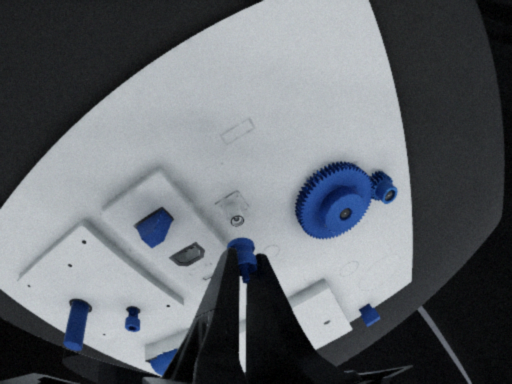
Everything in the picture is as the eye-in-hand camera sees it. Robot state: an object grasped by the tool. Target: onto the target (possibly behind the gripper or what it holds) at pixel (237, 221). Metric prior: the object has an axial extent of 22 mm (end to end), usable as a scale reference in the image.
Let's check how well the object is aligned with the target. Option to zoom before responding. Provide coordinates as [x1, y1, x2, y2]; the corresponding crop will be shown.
[180, 170, 290, 280]
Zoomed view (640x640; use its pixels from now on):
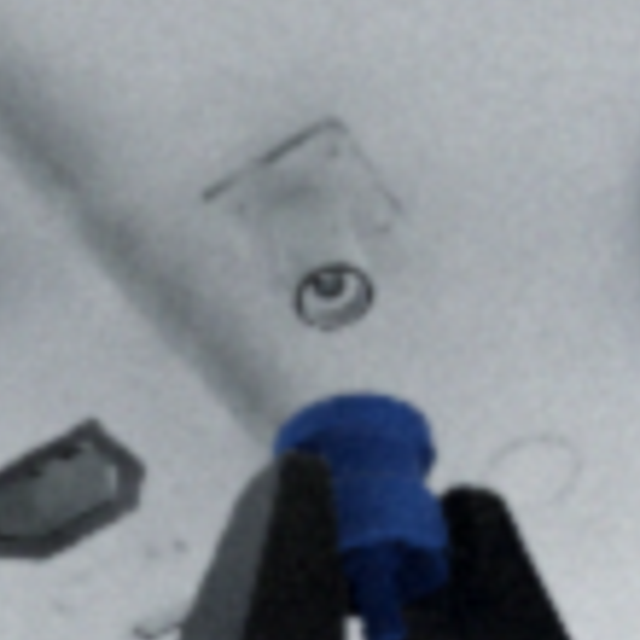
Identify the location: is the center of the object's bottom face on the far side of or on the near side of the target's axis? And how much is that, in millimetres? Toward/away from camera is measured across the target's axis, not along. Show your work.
Leading end at (351, 441), target at (334, 299)
Gap along the axis ≈ 22.8 mm
Pushed straight on, it lands at (305, 293)
Its miss has a component of 14.7 px to the near side
Scale that way ≈ 7.55 px/mm
Offset = 14.7 / 7.55 = 1.9 mm
Answer: 1.9 mm to the near side
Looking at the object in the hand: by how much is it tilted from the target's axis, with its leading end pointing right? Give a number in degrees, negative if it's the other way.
+6
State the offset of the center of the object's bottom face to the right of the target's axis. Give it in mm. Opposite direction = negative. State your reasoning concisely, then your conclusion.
Leading end at (351, 441), target at (334, 299)
Gap along the axis ≈ 22.8 mm
Pushed straight on, it lands at (305, 293)
Its miss has a component of 26.2 px left
Scale that way ≈ 9.65 px/mm
Offset = 26.2 / 9.65 = 2.7 mm
Answer: -2.7
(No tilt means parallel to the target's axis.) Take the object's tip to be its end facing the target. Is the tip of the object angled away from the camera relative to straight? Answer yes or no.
no
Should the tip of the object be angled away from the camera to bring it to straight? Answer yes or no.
yes
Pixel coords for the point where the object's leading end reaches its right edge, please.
(430, 422)
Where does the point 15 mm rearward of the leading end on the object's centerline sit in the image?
(374, 577)
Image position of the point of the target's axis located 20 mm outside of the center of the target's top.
(377, 426)
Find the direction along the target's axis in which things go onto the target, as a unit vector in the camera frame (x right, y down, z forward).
[-0.25, -0.50, 0.83]
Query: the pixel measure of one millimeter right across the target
9.6
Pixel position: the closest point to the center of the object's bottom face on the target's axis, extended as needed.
(383, 446)
